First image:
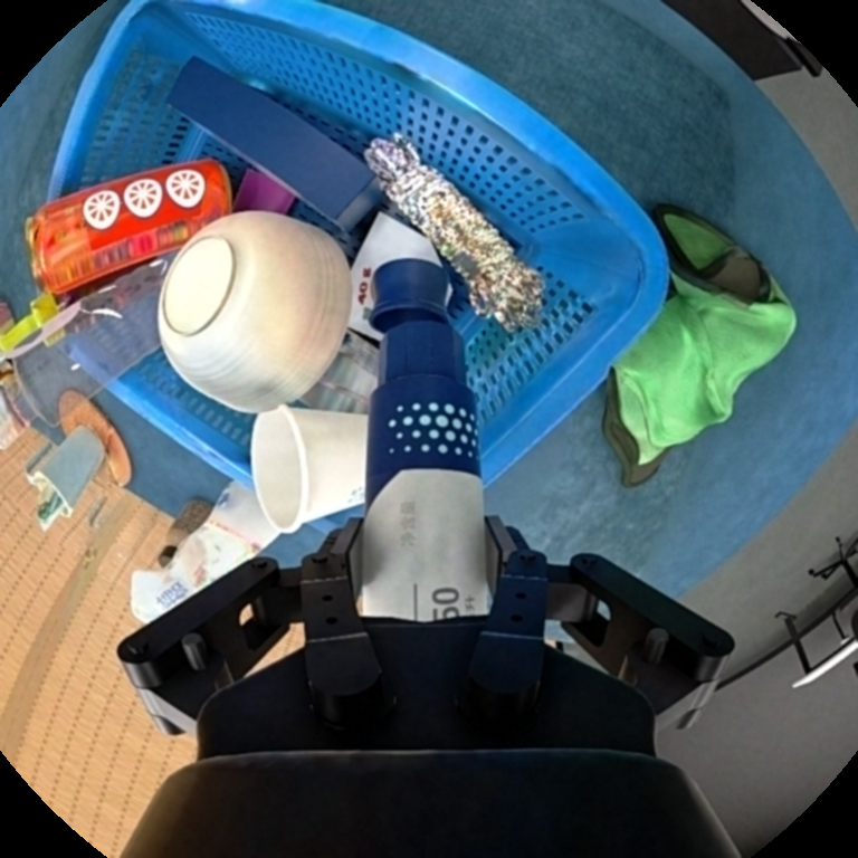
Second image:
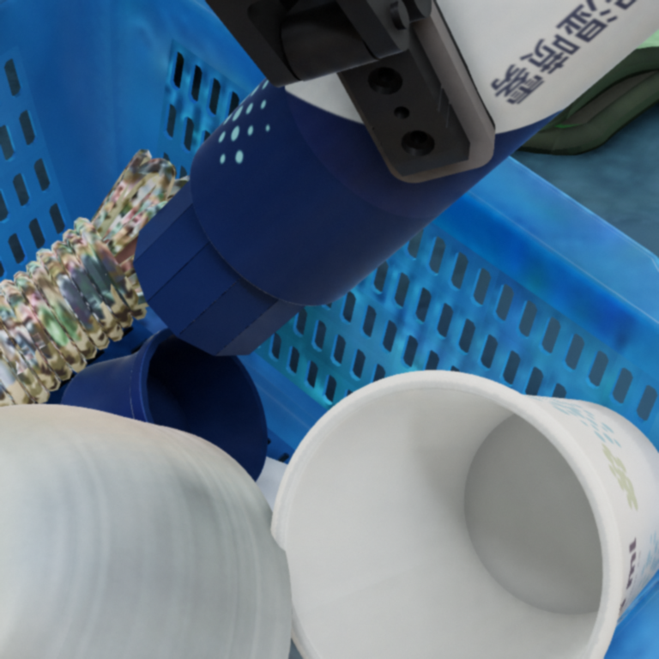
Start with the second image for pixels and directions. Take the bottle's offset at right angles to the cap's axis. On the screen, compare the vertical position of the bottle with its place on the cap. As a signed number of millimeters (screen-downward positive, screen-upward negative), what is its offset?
-29.0 mm
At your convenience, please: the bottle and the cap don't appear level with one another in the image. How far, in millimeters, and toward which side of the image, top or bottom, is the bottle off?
Toward the top, 29.0 mm
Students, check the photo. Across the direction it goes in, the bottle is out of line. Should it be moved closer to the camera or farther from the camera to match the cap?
Farther
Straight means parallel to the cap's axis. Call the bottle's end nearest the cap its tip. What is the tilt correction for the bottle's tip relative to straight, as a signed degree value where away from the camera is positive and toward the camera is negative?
-7°
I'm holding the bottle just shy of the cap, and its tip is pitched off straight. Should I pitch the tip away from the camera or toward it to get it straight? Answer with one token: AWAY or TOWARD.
TOWARD
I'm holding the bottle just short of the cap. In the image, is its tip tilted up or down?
Down
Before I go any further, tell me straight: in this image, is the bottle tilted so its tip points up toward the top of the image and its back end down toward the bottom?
No
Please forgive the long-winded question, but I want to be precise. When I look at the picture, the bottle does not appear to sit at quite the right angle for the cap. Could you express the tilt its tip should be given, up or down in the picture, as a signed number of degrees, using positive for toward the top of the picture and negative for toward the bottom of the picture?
+12°
